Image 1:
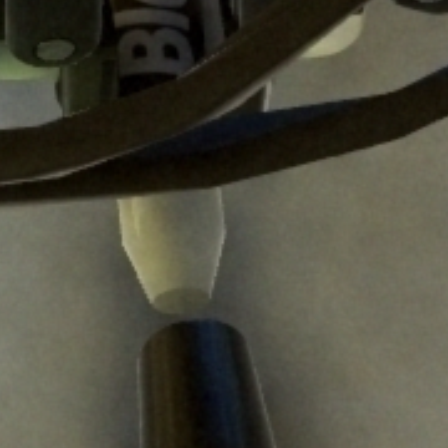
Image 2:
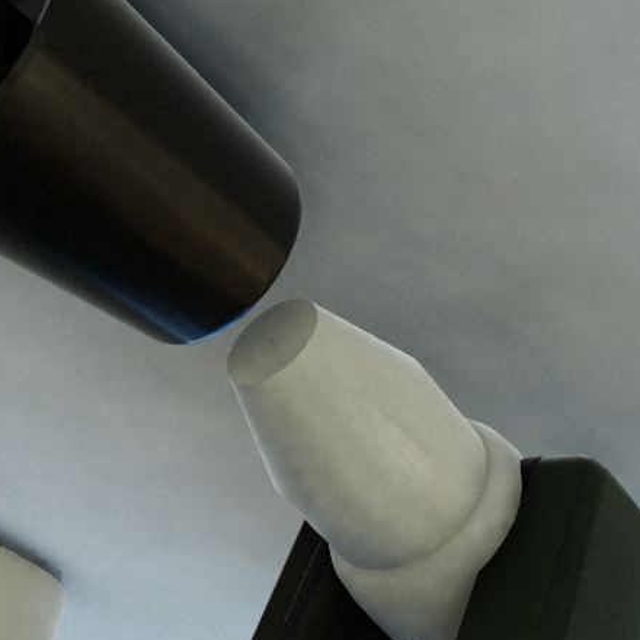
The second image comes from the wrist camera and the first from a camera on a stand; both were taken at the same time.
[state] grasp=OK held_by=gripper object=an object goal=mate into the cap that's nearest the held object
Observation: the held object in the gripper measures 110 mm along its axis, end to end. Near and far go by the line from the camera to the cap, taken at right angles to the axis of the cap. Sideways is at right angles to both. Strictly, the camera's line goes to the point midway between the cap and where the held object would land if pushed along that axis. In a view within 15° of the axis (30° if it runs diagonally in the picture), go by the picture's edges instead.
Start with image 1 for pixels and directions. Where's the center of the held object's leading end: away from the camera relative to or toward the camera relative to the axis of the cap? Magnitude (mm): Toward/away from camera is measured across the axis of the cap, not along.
toward, 4.2 mm

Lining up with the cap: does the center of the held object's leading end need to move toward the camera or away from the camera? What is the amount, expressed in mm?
away, 4.2 mm

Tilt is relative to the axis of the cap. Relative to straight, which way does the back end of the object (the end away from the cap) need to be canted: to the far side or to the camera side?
Far side

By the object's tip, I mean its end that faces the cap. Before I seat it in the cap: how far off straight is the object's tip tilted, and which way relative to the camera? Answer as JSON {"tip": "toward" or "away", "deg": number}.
{"tip": "away", "deg": 12}

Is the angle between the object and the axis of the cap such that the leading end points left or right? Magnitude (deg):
left, 1°

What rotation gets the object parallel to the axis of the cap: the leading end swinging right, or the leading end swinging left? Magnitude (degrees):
right, 1°

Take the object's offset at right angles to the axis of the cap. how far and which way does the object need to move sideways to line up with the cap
0.6 mm right

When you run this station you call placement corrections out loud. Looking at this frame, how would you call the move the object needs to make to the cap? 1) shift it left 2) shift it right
2
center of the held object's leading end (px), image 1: [181, 301]
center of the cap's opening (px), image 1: [193, 353]
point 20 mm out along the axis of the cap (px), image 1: [177, 243]
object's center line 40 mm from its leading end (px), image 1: [153, 55]
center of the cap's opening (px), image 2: [220, 250]
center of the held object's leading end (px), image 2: [271, 340]
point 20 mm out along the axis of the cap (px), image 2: [387, 376]
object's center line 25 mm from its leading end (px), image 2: [447, 536]
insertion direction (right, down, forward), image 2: [-0.61, -0.52, -0.60]
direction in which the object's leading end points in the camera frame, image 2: [-0.54, -0.68, -0.49]
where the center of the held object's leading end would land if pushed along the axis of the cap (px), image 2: [213, 299]
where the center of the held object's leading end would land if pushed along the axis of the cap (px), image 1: [186, 335]

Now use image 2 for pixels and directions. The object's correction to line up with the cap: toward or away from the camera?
Away

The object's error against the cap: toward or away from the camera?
Toward
